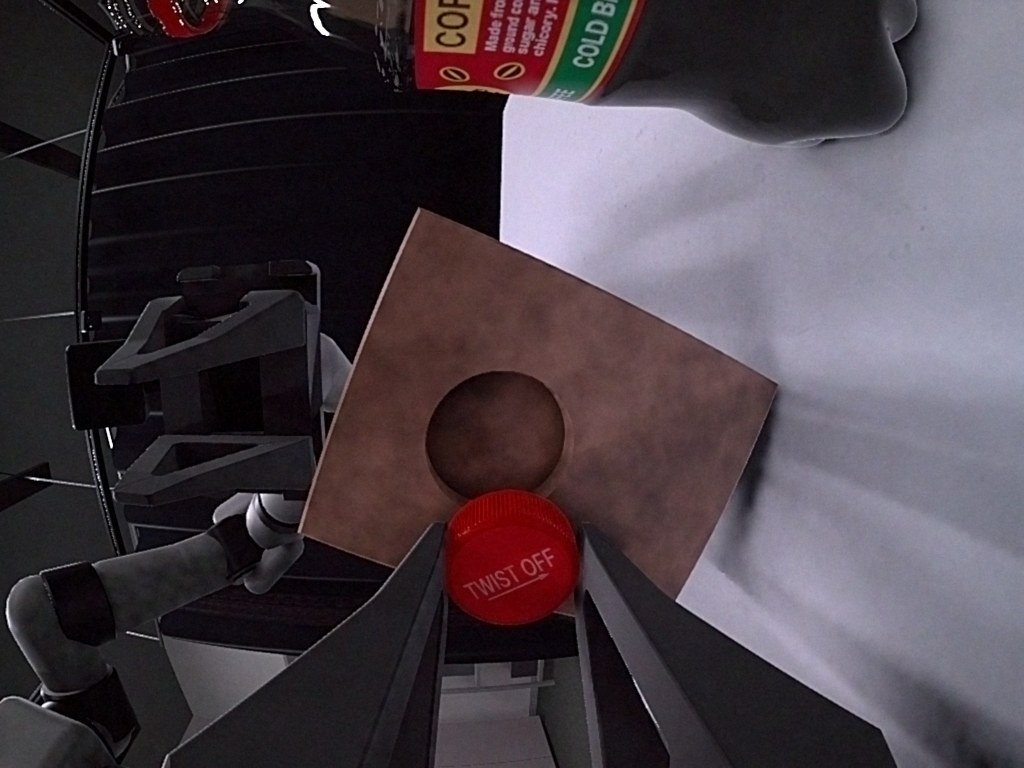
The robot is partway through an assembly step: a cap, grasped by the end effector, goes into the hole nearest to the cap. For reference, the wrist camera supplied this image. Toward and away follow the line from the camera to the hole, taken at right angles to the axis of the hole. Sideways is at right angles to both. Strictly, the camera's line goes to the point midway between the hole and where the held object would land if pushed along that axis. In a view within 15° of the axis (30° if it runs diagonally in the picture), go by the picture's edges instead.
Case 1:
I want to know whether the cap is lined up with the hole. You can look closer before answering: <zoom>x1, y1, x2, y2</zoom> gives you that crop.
<zoom>140, 200, 670, 730</zoom>
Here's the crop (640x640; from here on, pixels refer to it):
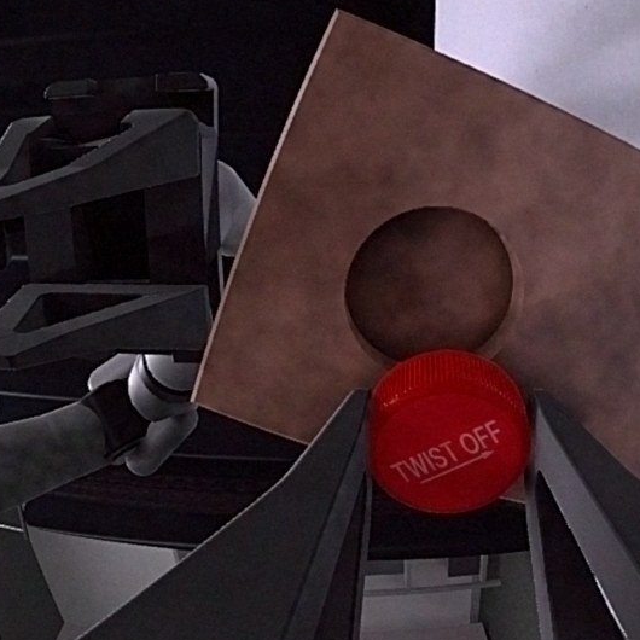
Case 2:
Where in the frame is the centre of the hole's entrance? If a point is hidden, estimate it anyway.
(436, 297)
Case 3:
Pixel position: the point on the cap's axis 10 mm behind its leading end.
(447, 447)
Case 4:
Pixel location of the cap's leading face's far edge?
(471, 474)
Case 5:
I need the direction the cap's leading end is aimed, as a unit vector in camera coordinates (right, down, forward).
[-0.04, -0.21, 0.98]
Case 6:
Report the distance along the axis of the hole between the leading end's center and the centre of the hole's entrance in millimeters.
4.7 mm
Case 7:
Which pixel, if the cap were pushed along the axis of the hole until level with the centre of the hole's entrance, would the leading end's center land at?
(442, 407)
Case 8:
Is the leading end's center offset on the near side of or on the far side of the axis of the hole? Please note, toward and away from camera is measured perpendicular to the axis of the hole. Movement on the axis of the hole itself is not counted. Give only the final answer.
Far side
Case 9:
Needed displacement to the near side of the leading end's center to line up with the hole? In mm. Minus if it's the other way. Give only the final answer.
22.1
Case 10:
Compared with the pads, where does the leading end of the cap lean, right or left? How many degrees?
0.0°
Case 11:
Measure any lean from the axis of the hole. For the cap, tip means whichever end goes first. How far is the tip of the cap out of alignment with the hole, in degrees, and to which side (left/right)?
8.1 degrees, right
